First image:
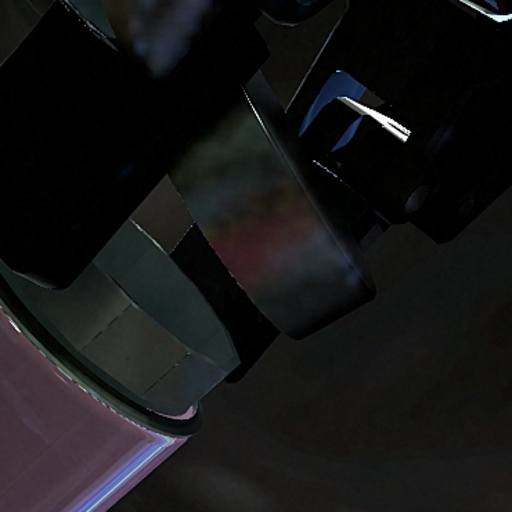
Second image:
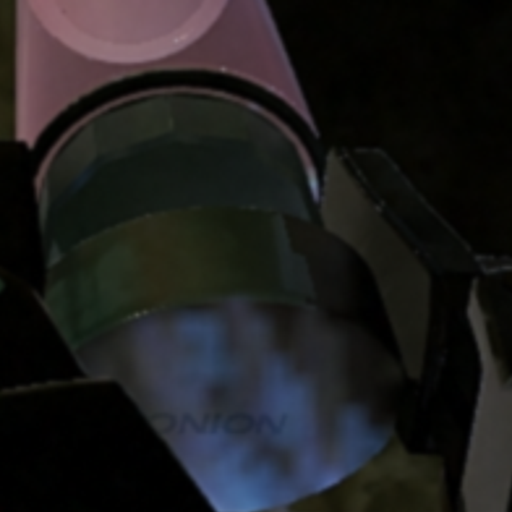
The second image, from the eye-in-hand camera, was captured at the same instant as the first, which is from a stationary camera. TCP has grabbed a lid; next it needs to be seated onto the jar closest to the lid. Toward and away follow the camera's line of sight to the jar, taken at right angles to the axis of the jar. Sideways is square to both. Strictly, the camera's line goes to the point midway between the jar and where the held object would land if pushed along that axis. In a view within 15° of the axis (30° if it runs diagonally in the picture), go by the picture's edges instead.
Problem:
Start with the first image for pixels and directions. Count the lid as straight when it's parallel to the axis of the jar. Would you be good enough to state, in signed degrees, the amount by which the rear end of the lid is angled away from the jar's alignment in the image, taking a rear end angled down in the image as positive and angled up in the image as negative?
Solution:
+11°
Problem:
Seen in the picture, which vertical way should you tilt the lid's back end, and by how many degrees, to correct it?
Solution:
Up, 11°
